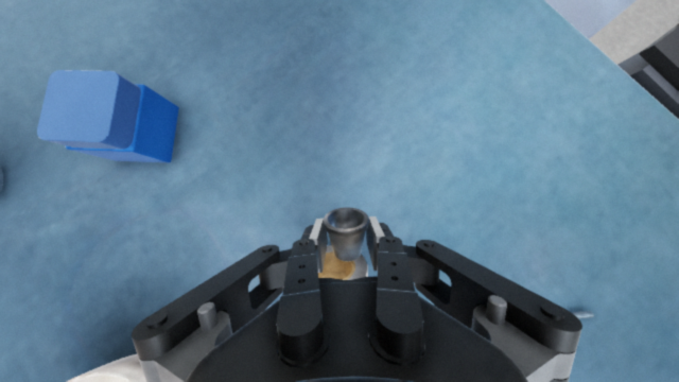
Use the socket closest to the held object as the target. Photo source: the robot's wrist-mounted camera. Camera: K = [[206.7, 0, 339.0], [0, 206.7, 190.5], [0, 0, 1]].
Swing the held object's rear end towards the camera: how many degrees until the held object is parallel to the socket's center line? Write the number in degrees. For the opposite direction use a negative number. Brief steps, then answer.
If it were straight, the held object would be seen about 50° from end-on
It's seen about 49° from end-on
Its rear end leans 50 - 49 = 1° towards the camera, so its leading end points away from the camera
Answer: -1
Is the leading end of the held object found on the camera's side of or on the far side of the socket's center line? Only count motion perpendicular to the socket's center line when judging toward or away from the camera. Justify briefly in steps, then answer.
Leading end at [347, 252], socket at [333, 266]
Gap along the axis ≈ 2.5 mm
Pushed straight in, it lands at [347, 255]
Its miss has a component of 9.8 px away from the camera
Scale that way ≈ 0.94 px/mm
Offset = 9.8 / 0.94 = 10.4 mm
Answer: Far side
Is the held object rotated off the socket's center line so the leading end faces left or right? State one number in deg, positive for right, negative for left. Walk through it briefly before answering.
Leading end at [347, 252]
30 mm back along its center line: [346, 219]
If it were straight, that would be at [345, 218]
The difference has a component of 0.5 px right
At about 1.42 px/mm, that's 0.5 / 1.42 = 0.4 mm
Its rear end leans asin(0.4 / 30) = 1° that way, so its leading end points left
Answer: -1
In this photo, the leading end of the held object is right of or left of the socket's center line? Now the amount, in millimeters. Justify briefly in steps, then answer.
Leading end at [347, 252], socket at [333, 266]
Gap along the axis ≈ 2.5 mm
Pushed straight in, it lands at [347, 255]
Its miss has a component of 15.4 px right
Scale that way ≈ 1.34 px/mm
Offset = 15.4 / 1.34 = 11.5 mm
Answer: Right, 11.5 mm
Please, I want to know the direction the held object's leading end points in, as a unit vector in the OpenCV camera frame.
[0.05, 0.91, 0.41]
